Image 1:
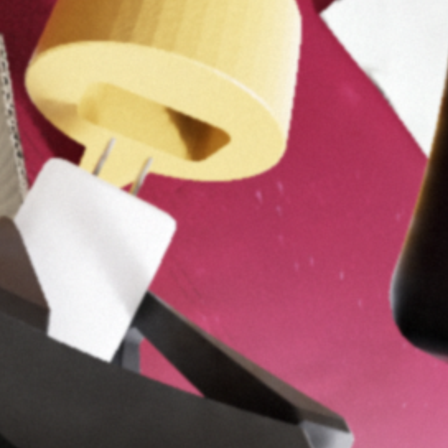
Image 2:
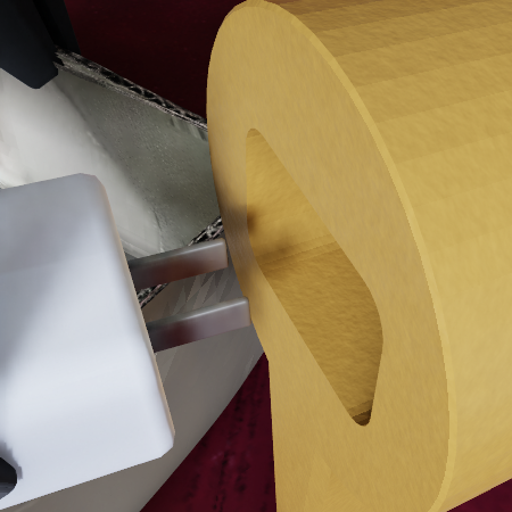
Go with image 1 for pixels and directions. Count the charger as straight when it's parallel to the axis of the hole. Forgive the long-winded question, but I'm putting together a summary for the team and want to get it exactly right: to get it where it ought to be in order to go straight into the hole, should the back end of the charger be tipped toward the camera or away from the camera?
Toward
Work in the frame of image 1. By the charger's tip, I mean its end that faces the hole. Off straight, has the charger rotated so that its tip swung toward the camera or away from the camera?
Toward the camera
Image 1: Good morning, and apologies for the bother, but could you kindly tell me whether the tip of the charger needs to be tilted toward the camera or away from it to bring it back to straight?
Away
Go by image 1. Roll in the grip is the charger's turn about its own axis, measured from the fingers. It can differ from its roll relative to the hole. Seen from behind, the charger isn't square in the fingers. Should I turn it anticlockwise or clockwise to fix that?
clockwise
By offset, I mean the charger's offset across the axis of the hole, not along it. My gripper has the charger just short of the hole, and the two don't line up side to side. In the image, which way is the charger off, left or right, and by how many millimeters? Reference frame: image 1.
Left, 4 mm
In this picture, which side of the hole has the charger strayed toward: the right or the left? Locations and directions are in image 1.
It has strayed toward the left.
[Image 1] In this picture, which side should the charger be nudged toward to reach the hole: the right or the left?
It should be nudged toward the right.
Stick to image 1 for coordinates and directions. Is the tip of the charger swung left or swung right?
It's swung right.
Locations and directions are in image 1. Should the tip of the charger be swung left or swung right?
It should be swung left.
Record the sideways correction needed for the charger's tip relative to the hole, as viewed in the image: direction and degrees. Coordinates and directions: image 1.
Left, 7°
